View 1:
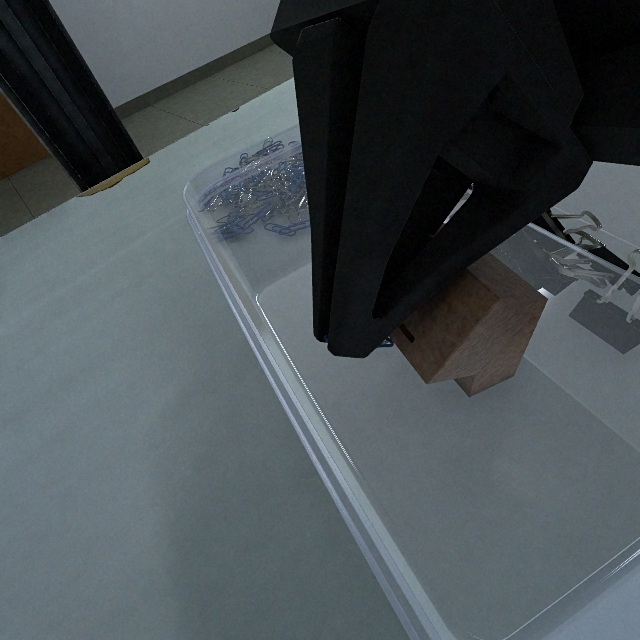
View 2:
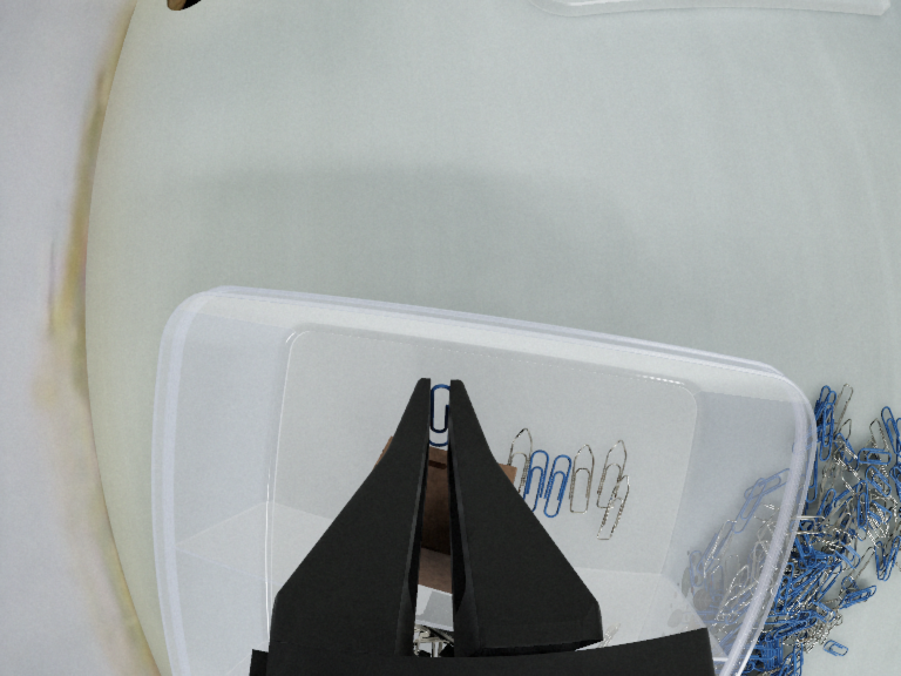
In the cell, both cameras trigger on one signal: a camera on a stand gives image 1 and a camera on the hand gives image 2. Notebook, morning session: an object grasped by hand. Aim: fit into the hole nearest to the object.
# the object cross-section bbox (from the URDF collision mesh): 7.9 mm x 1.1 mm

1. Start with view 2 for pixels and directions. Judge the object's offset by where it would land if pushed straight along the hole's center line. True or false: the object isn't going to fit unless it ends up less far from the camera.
True
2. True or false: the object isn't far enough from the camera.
False
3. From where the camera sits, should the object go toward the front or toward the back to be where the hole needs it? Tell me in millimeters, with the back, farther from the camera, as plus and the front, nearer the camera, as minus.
-3.9 mm
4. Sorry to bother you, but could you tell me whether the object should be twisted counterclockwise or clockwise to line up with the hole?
Clockwise
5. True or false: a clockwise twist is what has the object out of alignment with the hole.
False
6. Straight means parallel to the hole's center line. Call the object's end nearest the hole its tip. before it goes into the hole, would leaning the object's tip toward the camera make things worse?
no
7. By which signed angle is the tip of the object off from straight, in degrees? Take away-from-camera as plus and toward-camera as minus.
+4°
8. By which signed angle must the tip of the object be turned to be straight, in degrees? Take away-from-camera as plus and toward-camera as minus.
-4°
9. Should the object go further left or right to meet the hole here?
left
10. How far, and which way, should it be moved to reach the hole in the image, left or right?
1.5 mm left
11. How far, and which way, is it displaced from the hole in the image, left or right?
1.5 mm right
